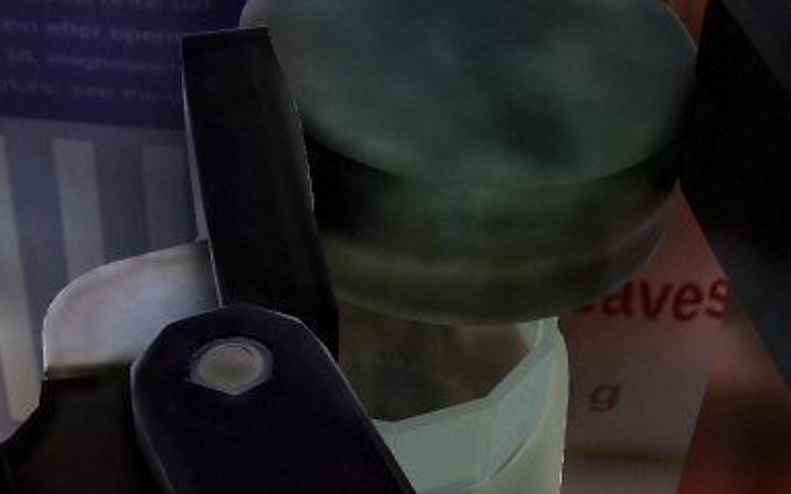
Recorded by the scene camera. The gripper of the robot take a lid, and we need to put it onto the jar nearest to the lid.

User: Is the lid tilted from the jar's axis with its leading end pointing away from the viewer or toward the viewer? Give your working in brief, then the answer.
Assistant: Leading end at (451,169)
10 mm back along its center line: (462,87)
If it were straight, that would be at (460,90)
The difference has a component of 3.5 px away from the viewer
At about 6.42 px/mm, that's 3.5 / 6.42 = 0.5 mm
Its rear end leans asin(0.5 / 10) = 3° that way, so its leading end points toward the viewer
=> toward
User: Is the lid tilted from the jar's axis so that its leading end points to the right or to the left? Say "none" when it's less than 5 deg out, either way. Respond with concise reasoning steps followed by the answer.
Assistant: Leading end at (451,169)
10 mm back along its center line: (462,87)
If it were straight, that would be at (460,90)
The difference has a component of 2.4 px to the right
At about 10.48 px/mm, that's 2.4 / 10.48 = 0.2 mm
Its rear end leans asin(0.2 / 10) = 1° that way, so its leading end points to the left
=> none
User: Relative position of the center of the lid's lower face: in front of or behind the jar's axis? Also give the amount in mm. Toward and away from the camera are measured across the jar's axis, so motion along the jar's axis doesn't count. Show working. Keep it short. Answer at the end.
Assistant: Leading end at (451,169), jar at (372,282)
Gap along the axis ≈ 10.3 mm
Pushed straight on, it lands at (442,243)
Its miss has a component of 44.4 px away from the viewer
Scale that way ≈ 6.79 px/mm
Offset = 44.4 / 6.79 = 6.5 mm
=> behind, 6.5 mm
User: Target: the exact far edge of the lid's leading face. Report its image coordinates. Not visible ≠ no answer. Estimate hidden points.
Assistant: (458,46)
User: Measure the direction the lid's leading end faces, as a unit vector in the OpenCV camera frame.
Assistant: [-0.09, 0.75, 0.65]
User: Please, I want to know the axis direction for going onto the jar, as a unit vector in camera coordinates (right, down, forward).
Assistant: [-0.07, 0.72, 0.69]
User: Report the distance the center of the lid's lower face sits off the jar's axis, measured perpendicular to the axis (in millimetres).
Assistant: 9.5 mm
